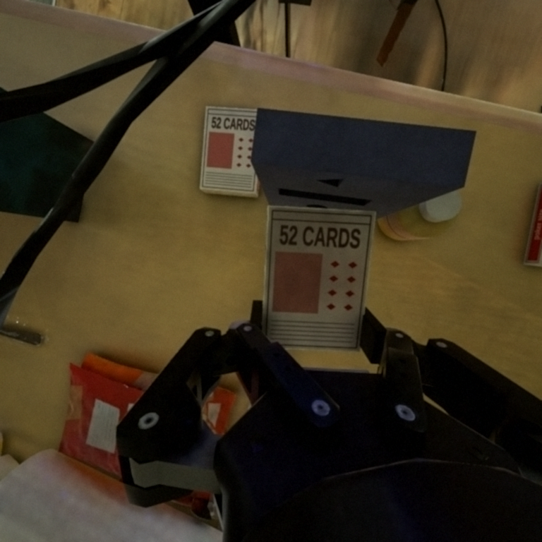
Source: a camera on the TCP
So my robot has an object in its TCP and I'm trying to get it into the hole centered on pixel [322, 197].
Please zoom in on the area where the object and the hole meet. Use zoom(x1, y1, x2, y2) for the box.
zoom(230, 140, 500, 410)
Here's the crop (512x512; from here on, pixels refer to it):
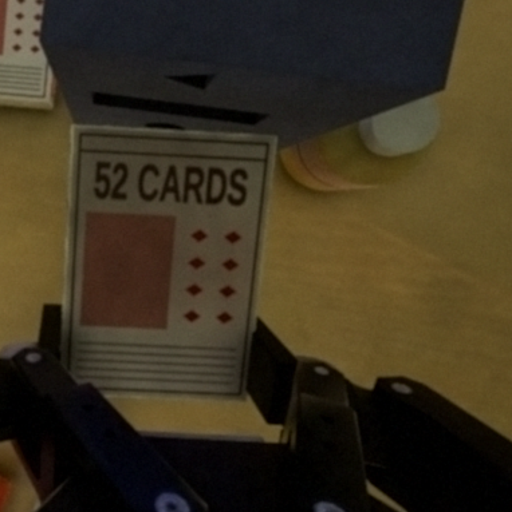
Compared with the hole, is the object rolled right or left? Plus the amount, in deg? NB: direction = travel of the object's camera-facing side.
5.4 degrees right
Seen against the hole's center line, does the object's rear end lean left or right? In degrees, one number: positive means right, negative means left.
4.7
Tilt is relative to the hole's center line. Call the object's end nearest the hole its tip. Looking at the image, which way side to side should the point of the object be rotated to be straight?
Right
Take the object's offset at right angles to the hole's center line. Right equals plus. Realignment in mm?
1.2 mm
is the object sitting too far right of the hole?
no
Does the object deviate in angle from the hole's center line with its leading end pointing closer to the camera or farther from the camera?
Closer
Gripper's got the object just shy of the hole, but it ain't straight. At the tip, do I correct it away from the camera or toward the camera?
Away
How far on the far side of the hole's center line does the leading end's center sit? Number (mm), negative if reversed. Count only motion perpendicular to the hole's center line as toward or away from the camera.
-27.6
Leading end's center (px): [169, 132]
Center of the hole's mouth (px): [176, 109]
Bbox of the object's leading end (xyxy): [70, 123, 278, 140]
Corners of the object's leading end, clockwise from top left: [70, 123], [278, 135], [254, 140], [71, 130]
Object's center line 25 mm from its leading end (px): [163, 208]
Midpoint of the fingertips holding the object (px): [145, 326]
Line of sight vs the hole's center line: 76.4 degrees
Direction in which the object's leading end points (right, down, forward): [0.05, -0.99, -0.15]
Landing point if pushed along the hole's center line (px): [176, 88]
